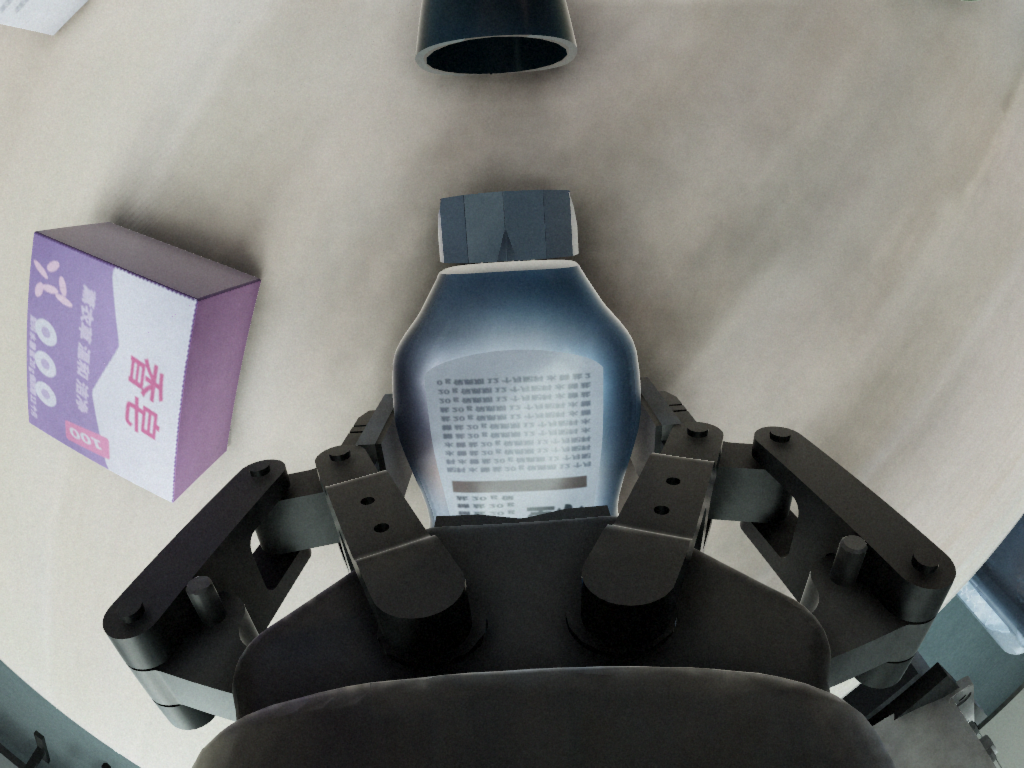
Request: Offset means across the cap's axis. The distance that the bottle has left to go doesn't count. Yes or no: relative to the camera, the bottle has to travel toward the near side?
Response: Yes
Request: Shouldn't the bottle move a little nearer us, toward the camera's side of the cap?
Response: Yes
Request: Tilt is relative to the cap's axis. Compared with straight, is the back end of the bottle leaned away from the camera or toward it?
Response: Toward the camera
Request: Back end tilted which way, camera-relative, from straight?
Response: Toward the camera.
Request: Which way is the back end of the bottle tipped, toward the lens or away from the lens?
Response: Toward the lens
